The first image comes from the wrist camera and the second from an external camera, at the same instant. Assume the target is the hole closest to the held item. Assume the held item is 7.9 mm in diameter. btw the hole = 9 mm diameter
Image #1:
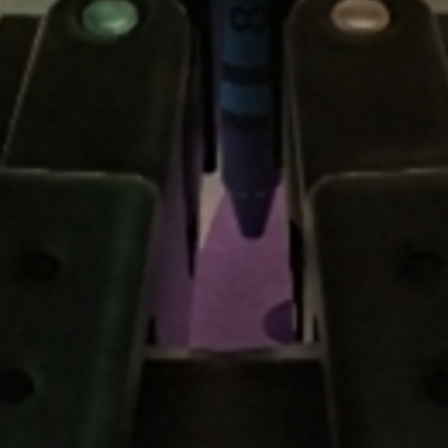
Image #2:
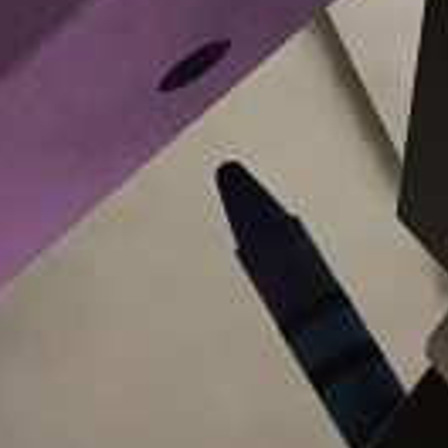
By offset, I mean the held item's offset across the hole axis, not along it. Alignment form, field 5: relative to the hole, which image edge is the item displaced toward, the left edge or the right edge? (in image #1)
Left edge
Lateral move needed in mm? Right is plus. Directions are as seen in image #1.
4.5 mm
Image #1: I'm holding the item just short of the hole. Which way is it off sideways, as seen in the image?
Left.
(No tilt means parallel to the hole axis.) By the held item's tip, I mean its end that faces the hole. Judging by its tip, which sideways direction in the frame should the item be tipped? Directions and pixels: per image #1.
Right
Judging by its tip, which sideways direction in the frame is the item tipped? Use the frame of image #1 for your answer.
Left
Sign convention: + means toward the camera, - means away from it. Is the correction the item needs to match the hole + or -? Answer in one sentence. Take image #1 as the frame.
The correction is +.
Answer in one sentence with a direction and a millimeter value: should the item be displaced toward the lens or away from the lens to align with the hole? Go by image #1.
It should be displaced 7.8 mm toward the lens.
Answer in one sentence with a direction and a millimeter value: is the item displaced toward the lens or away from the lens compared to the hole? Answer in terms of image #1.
It is displaced 7.8 mm away from the lens.
